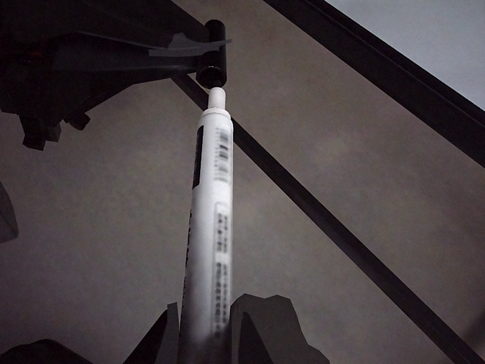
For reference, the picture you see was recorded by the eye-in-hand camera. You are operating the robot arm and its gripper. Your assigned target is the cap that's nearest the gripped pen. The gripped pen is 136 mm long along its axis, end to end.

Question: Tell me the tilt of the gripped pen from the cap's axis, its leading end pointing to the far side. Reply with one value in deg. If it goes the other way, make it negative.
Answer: +1
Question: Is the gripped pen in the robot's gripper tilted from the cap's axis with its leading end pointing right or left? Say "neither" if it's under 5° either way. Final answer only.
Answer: neither
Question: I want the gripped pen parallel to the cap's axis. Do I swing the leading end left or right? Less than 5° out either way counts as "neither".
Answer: neither
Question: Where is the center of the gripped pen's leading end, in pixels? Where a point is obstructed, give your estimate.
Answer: (217, 81)
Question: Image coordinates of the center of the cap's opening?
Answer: (211, 78)
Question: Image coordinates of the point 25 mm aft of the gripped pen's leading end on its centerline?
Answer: (215, 121)
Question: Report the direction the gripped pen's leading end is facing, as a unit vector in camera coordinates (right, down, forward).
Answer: [-0.01, -0.85, 0.52]
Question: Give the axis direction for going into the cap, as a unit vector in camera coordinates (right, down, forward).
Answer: [0.00, -0.87, 0.50]
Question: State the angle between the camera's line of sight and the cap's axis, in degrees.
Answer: 43
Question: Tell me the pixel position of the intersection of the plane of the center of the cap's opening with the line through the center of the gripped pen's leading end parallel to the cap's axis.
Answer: (217, 78)
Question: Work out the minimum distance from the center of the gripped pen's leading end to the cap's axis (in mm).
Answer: 2.9
